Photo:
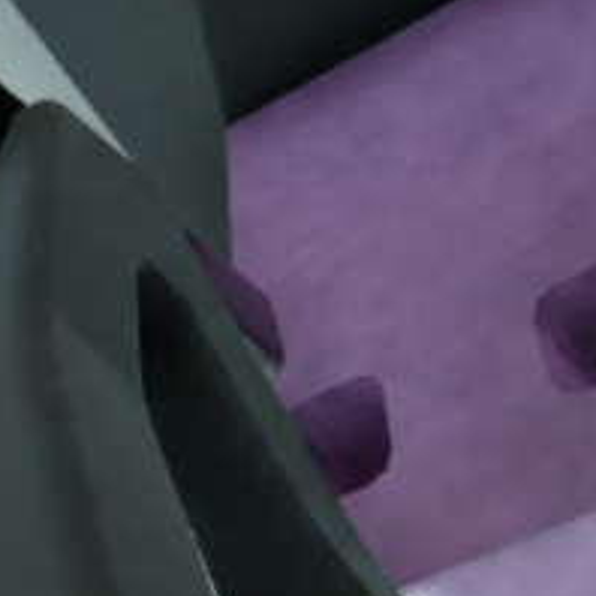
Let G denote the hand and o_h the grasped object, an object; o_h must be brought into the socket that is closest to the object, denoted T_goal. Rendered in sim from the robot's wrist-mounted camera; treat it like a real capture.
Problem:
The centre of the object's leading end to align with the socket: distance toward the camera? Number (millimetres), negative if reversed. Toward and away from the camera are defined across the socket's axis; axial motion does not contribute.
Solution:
0

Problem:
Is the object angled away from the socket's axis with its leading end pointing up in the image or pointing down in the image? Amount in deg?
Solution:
up, 5°

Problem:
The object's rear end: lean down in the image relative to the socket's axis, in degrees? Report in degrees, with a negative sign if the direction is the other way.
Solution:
5

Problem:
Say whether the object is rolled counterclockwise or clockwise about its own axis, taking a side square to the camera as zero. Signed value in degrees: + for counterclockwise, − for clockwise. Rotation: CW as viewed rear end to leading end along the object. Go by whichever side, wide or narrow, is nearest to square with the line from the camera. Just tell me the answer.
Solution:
-32

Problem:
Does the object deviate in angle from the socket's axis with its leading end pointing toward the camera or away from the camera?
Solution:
away

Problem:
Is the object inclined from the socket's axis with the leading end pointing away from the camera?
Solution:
yes
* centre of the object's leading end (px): (244, 349)
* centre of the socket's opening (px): (333, 441)
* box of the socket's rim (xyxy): [280, 376, 391, 510]
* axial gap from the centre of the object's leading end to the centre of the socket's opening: 14 mm
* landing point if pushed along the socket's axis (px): (333, 436)
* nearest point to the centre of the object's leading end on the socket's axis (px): (244, 354)
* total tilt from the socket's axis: 11°
